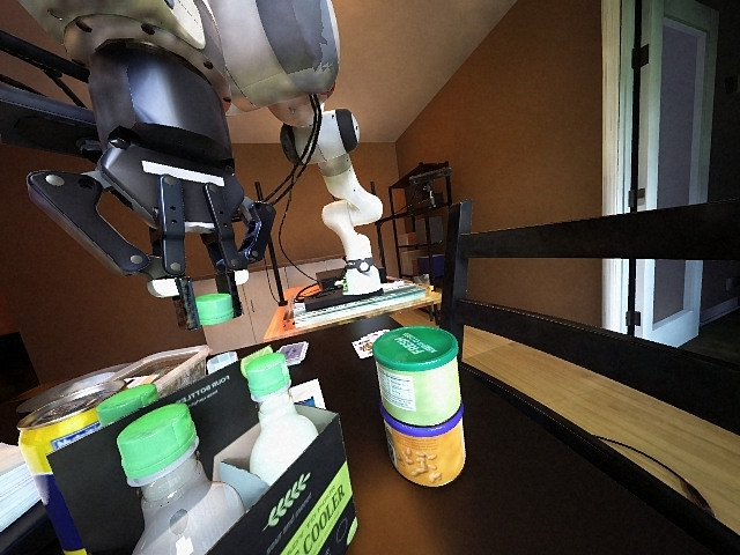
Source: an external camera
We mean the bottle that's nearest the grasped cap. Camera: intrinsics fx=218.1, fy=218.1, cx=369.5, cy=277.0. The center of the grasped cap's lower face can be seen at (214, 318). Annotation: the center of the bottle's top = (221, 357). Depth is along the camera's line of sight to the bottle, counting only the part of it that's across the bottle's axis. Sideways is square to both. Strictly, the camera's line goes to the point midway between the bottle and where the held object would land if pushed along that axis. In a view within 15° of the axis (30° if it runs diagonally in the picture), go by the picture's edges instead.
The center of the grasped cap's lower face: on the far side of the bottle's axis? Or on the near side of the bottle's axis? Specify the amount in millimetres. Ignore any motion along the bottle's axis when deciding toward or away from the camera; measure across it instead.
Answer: Hard to tell from this view: probably between 6 mm to the near side and 6 mm to the far side. A closer look or another angle would help.

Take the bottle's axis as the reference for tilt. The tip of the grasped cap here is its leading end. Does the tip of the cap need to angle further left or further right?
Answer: Further right

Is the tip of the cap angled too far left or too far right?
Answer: Too far left

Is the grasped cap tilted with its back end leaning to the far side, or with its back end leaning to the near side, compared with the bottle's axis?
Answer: Near side

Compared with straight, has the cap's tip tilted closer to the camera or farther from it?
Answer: Farther from the camera.

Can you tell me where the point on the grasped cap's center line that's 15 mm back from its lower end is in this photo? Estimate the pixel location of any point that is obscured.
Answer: (212, 300)

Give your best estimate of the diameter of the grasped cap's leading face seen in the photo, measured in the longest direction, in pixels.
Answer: 41 px

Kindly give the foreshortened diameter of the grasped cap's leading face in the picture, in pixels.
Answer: 10 px

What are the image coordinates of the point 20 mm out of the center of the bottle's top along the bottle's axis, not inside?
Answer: (215, 334)

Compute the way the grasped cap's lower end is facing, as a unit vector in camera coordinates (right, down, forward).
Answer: [-0.02, 0.98, 0.18]

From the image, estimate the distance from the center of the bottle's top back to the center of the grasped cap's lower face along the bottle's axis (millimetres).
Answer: 33 mm

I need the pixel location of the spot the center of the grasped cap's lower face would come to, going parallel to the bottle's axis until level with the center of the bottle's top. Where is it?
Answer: (224, 357)

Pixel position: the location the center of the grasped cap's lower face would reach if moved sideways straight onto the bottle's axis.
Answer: (211, 319)
